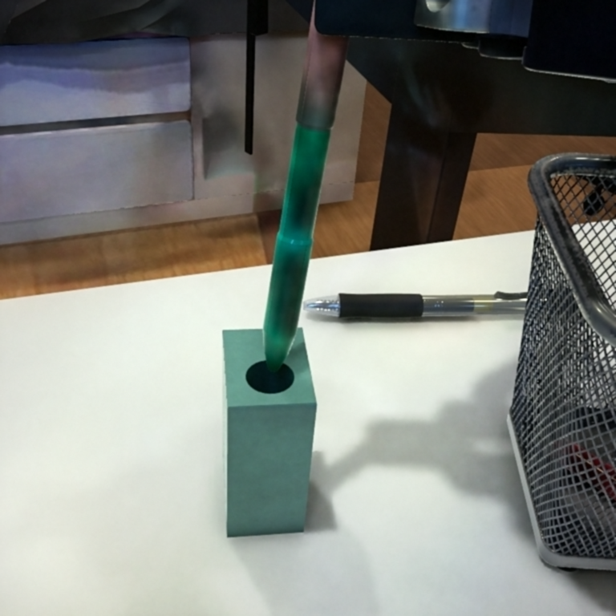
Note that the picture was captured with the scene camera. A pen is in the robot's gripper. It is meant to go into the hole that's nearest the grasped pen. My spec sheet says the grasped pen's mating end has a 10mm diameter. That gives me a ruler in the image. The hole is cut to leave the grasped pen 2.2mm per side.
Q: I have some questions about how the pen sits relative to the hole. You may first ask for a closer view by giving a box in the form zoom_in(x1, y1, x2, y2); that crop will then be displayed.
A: zoom_in(180, 240, 370, 430)
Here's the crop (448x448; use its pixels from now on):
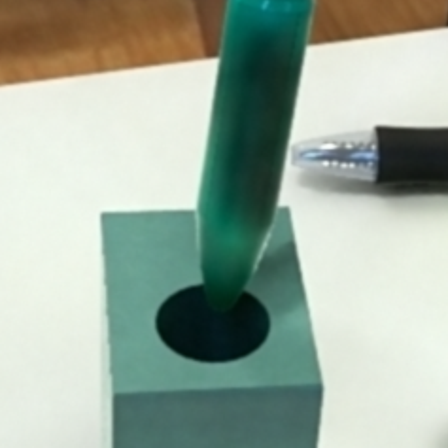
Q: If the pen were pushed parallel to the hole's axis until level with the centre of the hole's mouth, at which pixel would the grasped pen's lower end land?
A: (219, 313)
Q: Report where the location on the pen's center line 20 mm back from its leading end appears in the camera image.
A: (243, 164)
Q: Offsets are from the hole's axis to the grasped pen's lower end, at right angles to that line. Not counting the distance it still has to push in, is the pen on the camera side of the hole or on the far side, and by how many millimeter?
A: On the far side, 1.7 mm.
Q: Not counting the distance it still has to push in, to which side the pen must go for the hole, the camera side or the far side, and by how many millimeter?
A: To the camera side, 1.7 mm.
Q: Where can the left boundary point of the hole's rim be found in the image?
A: (154, 319)
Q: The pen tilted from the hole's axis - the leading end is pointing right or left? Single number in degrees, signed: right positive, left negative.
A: -6
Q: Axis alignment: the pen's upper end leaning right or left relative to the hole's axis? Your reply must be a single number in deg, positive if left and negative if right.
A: -6
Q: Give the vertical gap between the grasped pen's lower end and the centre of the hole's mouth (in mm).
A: 1.2
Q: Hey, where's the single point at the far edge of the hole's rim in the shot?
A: (215, 283)
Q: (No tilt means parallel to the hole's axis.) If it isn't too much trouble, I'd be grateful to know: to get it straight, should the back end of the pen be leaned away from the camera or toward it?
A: Toward
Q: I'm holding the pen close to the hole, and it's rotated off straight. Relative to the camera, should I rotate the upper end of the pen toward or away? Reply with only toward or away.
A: toward
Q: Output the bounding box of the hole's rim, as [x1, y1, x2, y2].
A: [155, 283, 270, 363]
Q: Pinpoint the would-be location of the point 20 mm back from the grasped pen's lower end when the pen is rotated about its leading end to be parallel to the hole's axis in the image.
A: (226, 182)
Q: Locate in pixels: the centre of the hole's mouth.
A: (213, 322)
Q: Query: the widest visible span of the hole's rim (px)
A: 116
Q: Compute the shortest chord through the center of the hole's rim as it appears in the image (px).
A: 80
